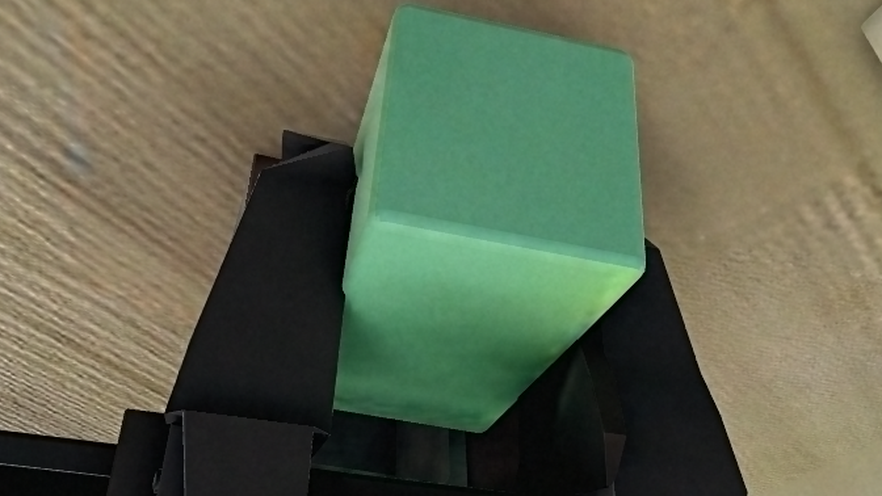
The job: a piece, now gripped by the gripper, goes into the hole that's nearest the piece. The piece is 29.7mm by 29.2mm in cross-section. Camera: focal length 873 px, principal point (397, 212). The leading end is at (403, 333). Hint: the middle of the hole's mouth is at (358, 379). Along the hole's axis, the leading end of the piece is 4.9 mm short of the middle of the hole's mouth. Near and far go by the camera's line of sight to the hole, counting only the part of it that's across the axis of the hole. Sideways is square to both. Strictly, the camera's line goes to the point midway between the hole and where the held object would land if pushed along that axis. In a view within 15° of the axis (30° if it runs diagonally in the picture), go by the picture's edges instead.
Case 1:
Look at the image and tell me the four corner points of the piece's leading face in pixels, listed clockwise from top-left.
(327, 237), (492, 267), (485, 436), (301, 407)
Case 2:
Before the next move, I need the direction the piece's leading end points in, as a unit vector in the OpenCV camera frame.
[-0.21, 0.49, 0.84]
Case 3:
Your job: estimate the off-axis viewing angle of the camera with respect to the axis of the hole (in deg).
35°
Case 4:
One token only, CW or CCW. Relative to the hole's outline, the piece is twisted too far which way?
CW
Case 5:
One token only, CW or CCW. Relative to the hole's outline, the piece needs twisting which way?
CCW
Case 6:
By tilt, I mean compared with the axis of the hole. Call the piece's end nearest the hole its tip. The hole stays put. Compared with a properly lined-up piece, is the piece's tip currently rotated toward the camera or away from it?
The tip is rotated 13° away from the camera.
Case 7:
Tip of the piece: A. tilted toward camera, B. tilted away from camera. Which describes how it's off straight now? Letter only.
B
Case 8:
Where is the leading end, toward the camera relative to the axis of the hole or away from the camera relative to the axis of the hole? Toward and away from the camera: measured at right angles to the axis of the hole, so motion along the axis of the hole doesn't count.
away
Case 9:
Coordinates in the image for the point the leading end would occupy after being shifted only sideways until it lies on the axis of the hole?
(366, 363)
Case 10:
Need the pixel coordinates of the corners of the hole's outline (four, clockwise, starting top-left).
(275, 285), (444, 318), (450, 484), (252, 453)
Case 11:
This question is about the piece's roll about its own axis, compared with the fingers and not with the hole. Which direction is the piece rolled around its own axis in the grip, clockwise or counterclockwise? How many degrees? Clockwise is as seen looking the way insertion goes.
clockwise, 1°
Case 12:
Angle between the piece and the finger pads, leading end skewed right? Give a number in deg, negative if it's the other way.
0
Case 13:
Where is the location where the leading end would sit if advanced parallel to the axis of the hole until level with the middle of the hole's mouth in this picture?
(394, 349)
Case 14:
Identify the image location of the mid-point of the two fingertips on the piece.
(451, 199)
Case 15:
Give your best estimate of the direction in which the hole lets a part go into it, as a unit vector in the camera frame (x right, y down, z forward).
[-0.30, 0.65, 0.70]
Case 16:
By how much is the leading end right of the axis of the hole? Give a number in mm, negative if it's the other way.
2.8
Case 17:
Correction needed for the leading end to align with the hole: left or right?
left
